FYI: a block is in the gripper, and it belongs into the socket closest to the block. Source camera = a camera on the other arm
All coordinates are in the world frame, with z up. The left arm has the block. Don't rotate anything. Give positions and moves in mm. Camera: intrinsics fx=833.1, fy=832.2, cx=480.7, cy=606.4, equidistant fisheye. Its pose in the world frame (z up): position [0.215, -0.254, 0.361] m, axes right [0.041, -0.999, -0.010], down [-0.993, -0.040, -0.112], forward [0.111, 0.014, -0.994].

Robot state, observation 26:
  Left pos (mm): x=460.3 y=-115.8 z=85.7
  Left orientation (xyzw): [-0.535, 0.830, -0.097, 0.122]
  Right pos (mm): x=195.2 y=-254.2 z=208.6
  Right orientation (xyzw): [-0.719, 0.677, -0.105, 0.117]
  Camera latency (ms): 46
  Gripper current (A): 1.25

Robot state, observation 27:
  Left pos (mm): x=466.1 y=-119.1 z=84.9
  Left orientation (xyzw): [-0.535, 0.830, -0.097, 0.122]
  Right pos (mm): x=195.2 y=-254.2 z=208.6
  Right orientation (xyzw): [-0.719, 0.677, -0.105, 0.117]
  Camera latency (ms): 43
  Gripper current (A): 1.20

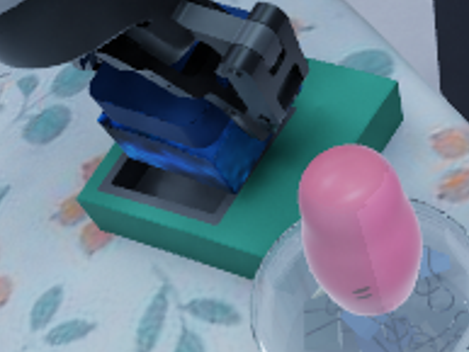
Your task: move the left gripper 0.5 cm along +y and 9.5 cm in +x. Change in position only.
x=95.0 y=5.0 z=0.0
